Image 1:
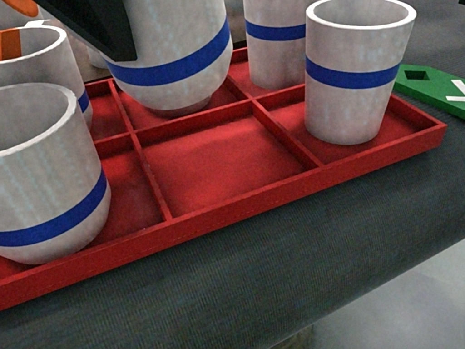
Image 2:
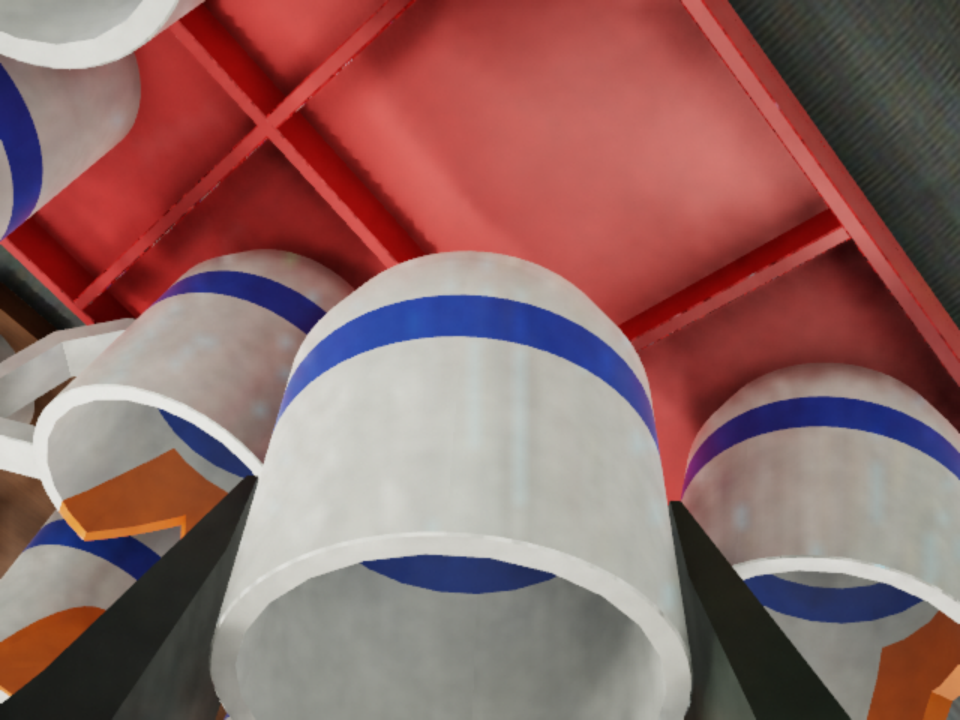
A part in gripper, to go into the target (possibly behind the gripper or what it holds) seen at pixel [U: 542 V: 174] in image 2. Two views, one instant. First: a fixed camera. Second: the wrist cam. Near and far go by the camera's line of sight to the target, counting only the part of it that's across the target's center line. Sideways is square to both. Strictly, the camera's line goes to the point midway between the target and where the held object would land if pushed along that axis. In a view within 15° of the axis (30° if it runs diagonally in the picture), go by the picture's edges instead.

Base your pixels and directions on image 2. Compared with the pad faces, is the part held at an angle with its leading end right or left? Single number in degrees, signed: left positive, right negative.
0

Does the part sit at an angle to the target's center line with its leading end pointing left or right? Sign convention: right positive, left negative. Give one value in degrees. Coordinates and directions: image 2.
-14

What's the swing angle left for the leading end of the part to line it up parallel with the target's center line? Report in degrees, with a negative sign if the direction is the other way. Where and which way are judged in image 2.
-14

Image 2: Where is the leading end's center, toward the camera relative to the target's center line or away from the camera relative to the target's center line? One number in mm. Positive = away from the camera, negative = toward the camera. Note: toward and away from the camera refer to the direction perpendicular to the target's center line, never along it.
17.4
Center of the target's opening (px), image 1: [219, 148]
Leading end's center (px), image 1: [179, 74]
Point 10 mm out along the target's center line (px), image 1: [218, 132]
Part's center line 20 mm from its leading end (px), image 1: [165, 37]
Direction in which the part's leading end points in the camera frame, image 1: [0.18, 0.59, 0.79]
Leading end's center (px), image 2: [471, 375]
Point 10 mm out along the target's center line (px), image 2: [529, 198]
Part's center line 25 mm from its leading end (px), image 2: [464, 487]
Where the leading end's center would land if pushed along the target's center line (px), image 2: [529, 258]
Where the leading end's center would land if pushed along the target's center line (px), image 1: [189, 141]

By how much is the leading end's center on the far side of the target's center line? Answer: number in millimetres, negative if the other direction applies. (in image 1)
9.5
